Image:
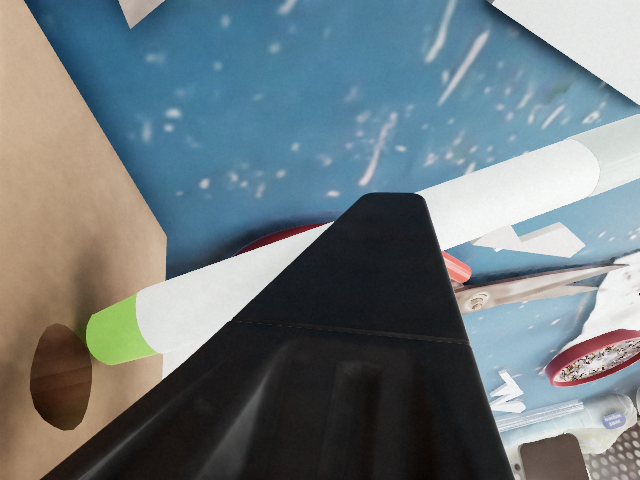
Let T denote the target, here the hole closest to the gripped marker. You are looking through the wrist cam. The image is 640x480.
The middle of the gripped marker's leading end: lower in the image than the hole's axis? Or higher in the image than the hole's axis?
Higher

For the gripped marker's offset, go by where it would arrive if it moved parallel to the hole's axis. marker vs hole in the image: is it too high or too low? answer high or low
high

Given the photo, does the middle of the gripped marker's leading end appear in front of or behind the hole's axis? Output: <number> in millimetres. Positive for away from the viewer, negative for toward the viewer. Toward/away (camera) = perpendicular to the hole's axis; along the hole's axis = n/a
7.8

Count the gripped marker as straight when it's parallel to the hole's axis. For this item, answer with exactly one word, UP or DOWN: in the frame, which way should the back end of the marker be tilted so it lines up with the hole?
DOWN

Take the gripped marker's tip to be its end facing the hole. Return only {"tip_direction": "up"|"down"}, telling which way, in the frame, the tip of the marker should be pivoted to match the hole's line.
{"tip_direction": "up"}

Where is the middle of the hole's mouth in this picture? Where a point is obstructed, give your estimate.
[64, 375]

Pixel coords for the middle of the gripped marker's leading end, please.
[98, 341]

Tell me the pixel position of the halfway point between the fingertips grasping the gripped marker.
[389, 219]

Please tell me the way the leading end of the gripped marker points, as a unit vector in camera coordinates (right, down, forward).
[-0.94, 0.34, -0.07]

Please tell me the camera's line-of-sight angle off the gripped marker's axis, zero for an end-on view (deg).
63

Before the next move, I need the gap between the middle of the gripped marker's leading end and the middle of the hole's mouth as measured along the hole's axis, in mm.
2.1

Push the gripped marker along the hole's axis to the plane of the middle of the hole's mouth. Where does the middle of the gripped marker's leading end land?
[87, 343]

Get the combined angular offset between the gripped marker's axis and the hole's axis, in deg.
8
